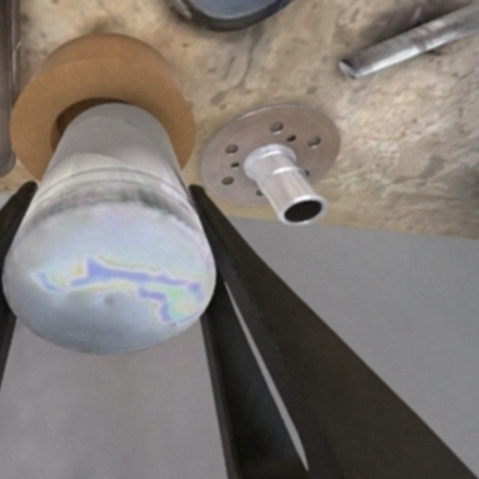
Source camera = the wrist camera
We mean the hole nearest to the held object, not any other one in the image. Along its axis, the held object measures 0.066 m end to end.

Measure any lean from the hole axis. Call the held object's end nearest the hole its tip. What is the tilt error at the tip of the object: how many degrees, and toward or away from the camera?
10° away from the camera
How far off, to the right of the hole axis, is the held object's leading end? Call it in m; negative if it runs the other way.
0.0067
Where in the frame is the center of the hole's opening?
(103, 143)
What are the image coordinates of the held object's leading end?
(115, 156)
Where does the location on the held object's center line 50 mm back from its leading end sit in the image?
(114, 249)
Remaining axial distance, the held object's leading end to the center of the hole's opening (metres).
0.0096 m
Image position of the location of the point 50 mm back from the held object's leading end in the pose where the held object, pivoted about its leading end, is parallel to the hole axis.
(112, 267)
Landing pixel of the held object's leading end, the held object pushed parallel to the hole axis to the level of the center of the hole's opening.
(116, 143)
